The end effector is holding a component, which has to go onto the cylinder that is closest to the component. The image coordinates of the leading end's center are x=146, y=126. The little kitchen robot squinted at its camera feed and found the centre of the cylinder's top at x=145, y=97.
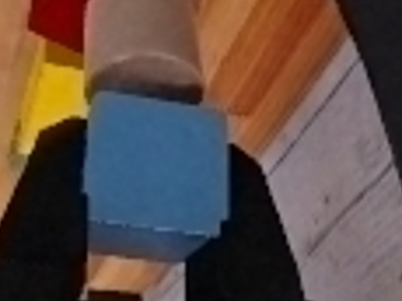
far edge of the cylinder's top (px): x=147, y=134
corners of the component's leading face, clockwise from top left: x=94, y=88, x=227, y=110, x=189, y=157, x=76, y=140
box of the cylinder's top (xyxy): [84, 54, 204, 134]
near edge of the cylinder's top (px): x=142, y=54
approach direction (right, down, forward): [-0.06, -0.70, 0.72]
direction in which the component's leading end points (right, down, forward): [0.05, -0.83, 0.55]
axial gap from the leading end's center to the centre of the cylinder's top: 5 mm
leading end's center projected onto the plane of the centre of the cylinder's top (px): x=146, y=112
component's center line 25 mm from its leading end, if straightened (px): x=152, y=219
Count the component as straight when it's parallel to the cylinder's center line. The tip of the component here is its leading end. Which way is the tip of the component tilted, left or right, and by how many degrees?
Right, 7 degrees
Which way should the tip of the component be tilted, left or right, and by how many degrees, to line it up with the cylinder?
Left, 7 degrees
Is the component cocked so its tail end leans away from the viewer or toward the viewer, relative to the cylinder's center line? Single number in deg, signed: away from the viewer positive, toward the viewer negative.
12
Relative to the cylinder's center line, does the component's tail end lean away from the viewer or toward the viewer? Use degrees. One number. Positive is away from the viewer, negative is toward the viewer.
12
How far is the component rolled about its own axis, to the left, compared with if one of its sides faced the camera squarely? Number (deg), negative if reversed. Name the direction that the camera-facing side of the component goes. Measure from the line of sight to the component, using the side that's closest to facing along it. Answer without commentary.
-12
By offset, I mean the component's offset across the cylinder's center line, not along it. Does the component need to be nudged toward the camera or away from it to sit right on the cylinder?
Toward it
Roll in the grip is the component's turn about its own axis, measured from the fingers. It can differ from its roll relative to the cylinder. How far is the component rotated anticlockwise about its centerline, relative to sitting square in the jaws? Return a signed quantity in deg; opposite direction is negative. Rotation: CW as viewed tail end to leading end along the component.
-1
